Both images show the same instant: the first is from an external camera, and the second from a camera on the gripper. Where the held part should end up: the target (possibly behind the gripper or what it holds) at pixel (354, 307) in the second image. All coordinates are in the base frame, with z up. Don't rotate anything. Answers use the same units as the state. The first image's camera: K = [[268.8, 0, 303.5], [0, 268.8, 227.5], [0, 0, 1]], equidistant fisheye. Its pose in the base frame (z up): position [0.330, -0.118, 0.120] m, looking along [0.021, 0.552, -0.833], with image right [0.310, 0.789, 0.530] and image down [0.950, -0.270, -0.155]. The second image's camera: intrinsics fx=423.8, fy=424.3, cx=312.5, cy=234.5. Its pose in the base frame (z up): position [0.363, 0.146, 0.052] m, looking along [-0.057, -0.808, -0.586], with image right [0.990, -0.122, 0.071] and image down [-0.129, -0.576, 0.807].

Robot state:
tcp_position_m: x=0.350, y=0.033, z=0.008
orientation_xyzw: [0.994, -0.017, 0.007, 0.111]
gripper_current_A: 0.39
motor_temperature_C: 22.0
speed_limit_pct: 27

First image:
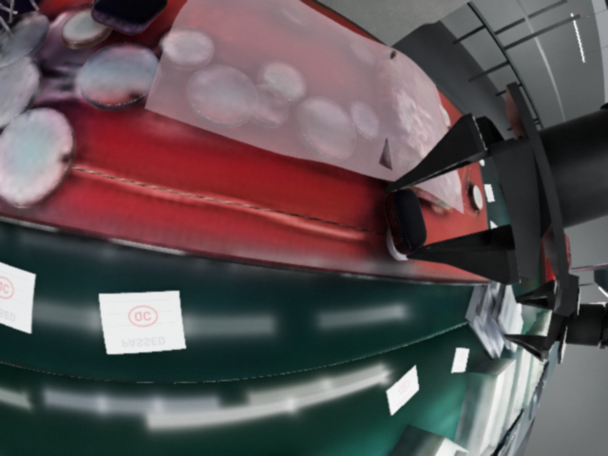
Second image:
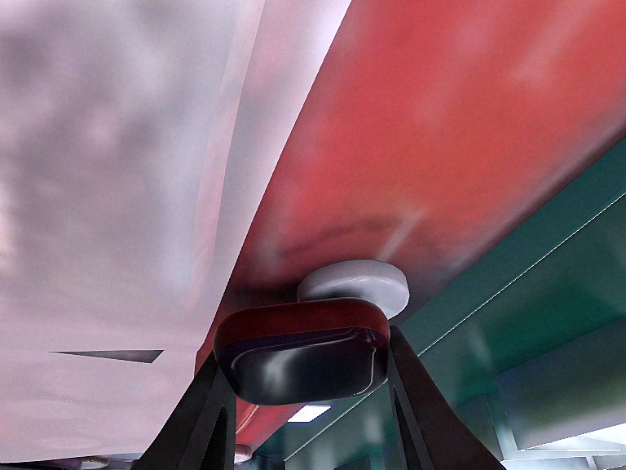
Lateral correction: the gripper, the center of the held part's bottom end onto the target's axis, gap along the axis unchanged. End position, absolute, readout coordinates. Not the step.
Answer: x=0.364, y=0.038, z=0.008
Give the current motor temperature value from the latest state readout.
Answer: 22.0 C
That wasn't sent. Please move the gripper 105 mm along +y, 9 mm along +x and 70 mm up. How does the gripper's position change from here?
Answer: x=0.009, y=0.105, z=0.070
